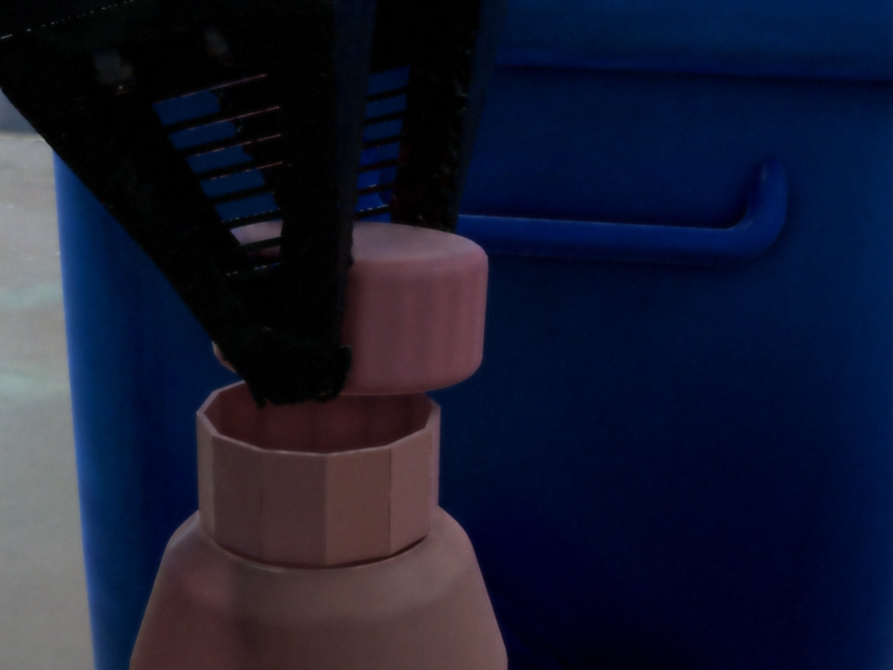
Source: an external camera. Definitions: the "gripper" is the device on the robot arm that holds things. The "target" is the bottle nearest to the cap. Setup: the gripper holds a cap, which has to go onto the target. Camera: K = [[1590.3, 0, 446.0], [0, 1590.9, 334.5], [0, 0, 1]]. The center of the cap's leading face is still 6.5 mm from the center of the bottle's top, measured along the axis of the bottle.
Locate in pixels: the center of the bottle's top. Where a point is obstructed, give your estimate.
x=319, y=409
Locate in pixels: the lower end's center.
x=347, y=364
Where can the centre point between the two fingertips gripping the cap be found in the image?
x=357, y=373
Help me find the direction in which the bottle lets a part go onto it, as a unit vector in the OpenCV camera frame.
[-0.02, 0.95, 0.31]
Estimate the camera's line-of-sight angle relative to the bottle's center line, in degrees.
69.0°
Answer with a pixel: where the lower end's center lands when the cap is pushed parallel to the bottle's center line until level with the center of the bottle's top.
x=347, y=394
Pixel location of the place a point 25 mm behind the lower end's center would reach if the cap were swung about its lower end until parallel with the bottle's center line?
x=347, y=244
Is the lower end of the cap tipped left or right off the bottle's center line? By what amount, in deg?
left, 2.6°
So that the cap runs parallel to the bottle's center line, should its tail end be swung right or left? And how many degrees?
left, 2.6°
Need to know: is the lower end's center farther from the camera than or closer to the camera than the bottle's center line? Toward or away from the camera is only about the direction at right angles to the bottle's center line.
farther
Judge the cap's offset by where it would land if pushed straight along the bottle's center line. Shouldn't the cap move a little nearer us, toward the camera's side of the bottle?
Yes
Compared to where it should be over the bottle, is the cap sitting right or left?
right
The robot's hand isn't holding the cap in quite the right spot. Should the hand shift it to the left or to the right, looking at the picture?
It should shift it to the left.
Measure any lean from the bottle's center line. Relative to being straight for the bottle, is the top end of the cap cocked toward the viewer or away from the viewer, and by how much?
Away from the viewer, 6.0°
